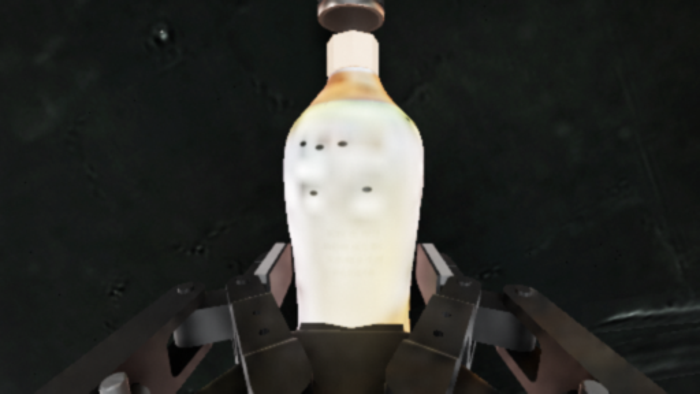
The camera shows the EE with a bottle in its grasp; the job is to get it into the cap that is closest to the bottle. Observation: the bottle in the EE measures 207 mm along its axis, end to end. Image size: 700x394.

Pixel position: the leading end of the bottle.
[352, 43]

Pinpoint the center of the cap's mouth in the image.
[351, 20]

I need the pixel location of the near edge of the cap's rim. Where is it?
[351, 6]

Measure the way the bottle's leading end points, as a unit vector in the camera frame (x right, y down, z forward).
[0.00, -1.00, -0.06]

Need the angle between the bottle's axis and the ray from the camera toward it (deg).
65.3

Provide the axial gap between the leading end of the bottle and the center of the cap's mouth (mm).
8.4

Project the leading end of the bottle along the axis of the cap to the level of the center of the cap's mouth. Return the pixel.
[353, 25]

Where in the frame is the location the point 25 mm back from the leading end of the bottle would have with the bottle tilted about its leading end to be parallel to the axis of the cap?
[351, 96]

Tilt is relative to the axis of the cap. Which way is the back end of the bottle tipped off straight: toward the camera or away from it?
The back end is tipped toward the camera.

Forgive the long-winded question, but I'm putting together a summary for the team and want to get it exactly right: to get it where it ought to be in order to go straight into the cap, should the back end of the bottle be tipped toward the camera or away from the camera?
Away

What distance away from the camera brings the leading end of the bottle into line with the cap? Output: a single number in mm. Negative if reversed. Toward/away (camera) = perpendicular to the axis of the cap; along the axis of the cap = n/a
-4.8

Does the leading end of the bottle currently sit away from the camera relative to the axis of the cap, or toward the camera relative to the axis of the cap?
away

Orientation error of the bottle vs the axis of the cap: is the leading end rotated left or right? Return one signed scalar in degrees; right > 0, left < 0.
-1.2
